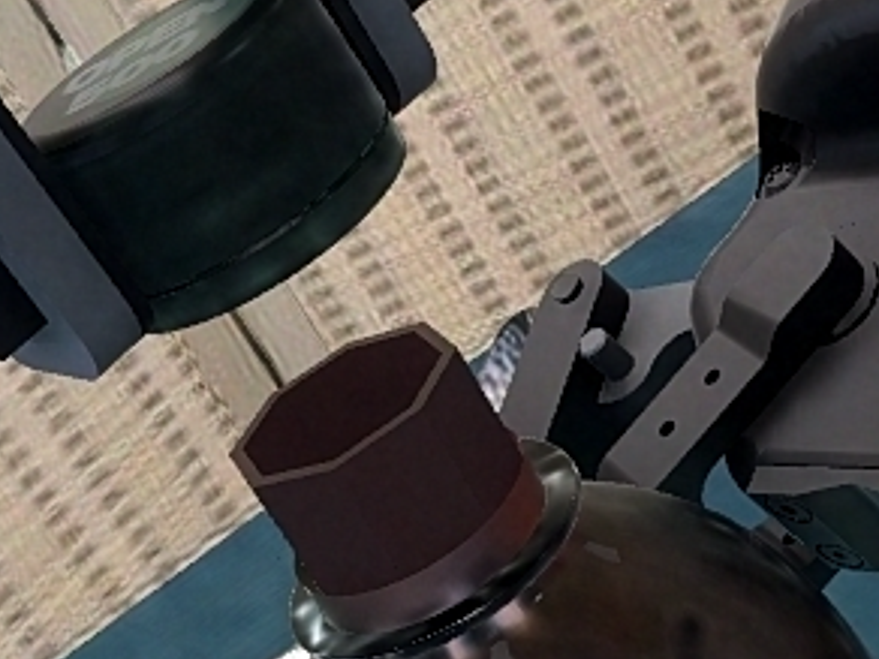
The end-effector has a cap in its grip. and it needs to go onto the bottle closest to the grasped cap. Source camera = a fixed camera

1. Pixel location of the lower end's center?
[264, 229]
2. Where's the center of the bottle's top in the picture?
[340, 402]
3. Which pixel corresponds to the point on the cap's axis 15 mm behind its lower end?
[170, 90]
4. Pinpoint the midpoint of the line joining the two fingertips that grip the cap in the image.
[189, 162]
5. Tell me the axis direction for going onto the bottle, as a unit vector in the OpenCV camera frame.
[0.49, 0.80, 0.35]
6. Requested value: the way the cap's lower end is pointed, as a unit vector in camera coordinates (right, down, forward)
[0.51, 0.78, 0.36]
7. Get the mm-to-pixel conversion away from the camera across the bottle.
4.2
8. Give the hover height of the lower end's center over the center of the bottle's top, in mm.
20 mm
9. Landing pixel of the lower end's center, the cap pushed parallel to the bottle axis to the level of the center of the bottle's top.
[374, 403]
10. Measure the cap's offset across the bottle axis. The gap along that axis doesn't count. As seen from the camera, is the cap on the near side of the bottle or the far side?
near
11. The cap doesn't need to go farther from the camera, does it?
Yes, it does.
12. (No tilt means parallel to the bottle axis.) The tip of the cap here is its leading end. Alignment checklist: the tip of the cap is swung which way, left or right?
right
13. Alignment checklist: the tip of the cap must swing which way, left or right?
left
